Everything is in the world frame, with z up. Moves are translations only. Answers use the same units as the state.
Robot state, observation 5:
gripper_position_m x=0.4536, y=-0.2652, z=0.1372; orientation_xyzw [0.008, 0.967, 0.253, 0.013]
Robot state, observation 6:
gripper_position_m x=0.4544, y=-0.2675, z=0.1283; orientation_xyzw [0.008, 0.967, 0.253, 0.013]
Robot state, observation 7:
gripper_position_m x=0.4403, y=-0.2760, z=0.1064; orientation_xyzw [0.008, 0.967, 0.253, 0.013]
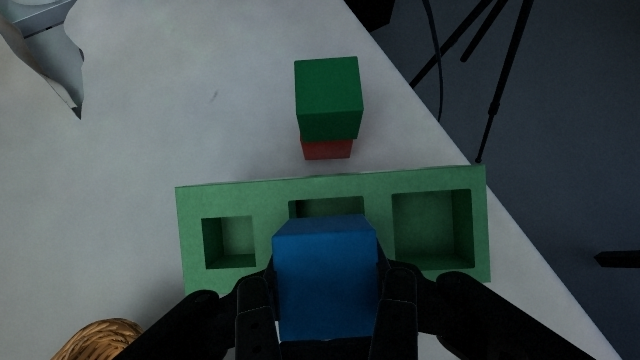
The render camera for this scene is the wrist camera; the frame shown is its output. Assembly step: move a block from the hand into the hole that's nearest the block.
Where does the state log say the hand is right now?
x=0.4403, y=-0.2760, z=0.1064

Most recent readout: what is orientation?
[0.008, 0.967, 0.253, 0.013]
